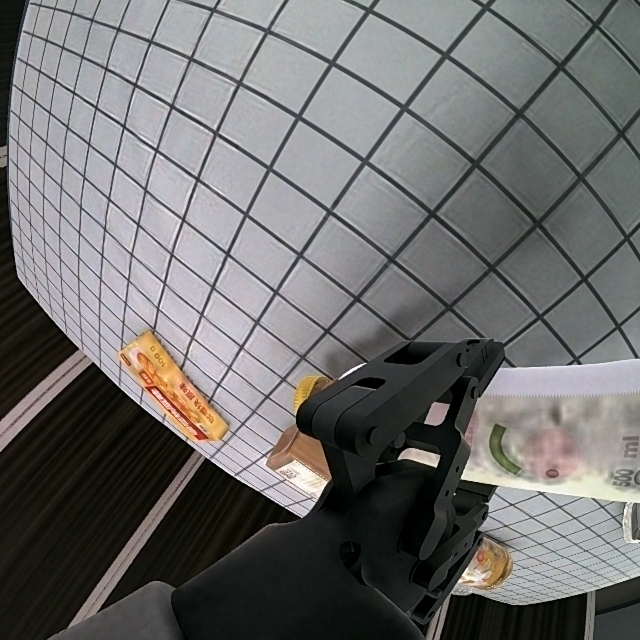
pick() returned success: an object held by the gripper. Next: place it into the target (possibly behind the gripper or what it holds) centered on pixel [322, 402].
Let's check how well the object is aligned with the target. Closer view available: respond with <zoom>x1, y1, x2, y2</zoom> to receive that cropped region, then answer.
<zoom>290, 310, 530, 550</zoom>
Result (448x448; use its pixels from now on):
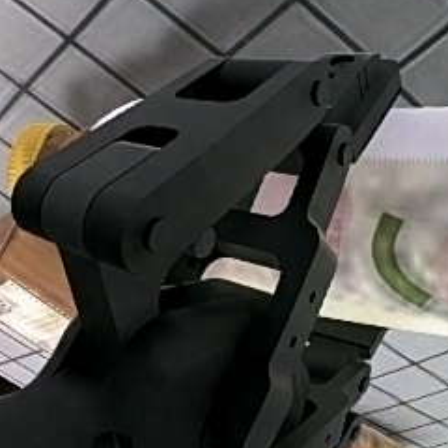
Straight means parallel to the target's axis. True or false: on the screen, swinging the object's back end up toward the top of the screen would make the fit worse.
False
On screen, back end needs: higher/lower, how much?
Higher, 4.4°
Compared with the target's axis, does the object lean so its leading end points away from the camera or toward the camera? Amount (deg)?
Away, 17.1°
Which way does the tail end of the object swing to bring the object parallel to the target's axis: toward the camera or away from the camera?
Away
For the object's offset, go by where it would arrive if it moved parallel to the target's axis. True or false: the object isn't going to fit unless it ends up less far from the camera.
False
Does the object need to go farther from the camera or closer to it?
Farther from the camera, by 11.1 mm.
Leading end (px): (63, 177)
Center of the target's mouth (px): (60, 172)
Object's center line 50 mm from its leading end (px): (174, 194)
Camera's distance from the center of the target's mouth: 24.8 cm
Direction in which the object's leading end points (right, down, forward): [-0.71, 0.06, 0.70]
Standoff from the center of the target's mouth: 6.7 mm
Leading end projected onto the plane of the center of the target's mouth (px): (47, 176)
